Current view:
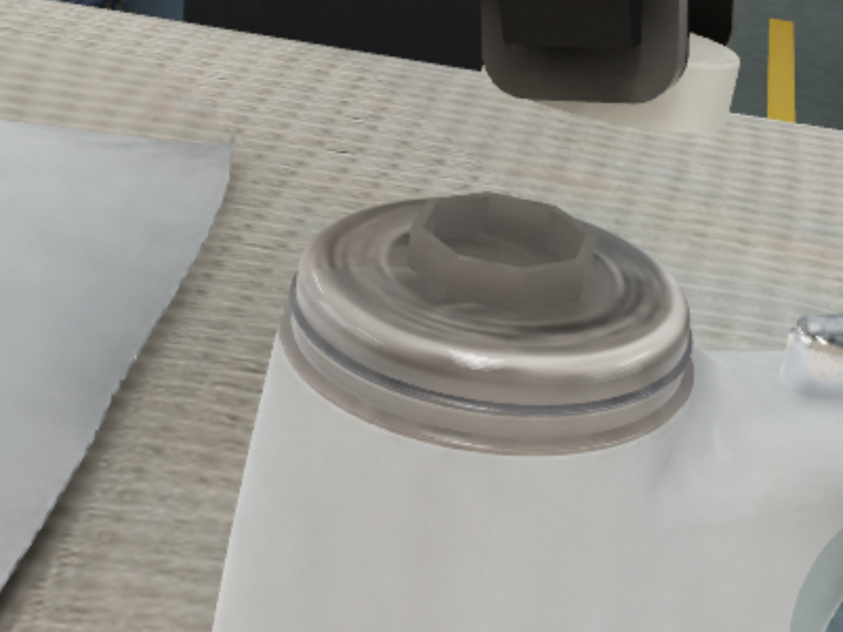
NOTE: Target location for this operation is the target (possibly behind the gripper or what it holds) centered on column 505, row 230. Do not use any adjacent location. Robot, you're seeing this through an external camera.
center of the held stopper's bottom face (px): (604, 97)
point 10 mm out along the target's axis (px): (515, 159)
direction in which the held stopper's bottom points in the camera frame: [-0.21, 0.90, 0.37]
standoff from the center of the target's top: 2.25 cm
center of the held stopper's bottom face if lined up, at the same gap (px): (528, 65)
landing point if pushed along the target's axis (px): (577, 264)

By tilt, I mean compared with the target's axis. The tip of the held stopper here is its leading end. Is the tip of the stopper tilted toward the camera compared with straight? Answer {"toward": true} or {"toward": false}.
{"toward": true}

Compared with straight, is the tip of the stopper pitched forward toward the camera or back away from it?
The tip is pitched forward toward the camera.

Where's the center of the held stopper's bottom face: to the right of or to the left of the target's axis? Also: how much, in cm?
right, 0.98 cm

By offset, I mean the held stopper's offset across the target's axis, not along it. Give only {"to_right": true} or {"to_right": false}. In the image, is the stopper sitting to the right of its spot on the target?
{"to_right": true}

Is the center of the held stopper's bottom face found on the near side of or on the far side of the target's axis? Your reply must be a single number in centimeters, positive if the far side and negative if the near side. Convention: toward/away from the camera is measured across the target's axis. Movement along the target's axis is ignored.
-0.69

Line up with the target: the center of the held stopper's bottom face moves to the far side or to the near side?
far side
